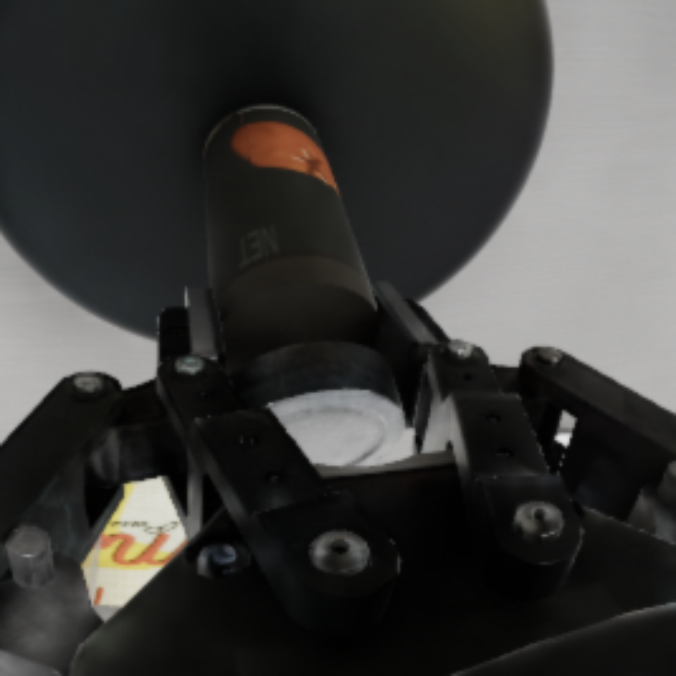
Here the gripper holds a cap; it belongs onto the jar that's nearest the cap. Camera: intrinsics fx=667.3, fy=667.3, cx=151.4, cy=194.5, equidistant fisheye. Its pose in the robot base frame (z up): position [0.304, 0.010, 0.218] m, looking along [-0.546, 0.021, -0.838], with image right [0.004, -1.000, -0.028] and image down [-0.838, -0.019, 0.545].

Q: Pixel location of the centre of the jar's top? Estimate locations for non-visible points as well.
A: (299, 348)
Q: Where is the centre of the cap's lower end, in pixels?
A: (304, 396)
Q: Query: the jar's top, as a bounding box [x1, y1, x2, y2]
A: [212, 284, 383, 403]
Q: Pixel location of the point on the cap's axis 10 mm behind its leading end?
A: (311, 434)
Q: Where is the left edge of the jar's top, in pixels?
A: (213, 365)
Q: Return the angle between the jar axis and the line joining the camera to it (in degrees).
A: 47 degrees
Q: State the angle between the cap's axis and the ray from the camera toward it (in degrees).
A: 58 degrees
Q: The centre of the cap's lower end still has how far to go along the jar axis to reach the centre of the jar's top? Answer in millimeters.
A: 11.6 mm
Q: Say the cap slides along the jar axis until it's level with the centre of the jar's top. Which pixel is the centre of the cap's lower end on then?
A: (297, 359)
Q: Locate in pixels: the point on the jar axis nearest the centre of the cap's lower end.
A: (306, 386)
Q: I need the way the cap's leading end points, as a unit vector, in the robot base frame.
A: [0.11, 0.05, -0.99]
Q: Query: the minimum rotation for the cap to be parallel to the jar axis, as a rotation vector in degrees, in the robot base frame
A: [-3, 6, 0]
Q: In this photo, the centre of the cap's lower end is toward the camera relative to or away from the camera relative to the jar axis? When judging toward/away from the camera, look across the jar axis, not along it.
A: Away
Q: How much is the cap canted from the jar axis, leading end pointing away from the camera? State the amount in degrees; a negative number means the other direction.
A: -7
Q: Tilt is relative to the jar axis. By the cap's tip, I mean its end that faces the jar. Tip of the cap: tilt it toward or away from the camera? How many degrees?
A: Away, 7°
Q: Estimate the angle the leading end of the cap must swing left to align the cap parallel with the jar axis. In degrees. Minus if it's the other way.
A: -1
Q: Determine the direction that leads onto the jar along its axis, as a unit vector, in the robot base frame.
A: [0.00, 0.00, -1.00]
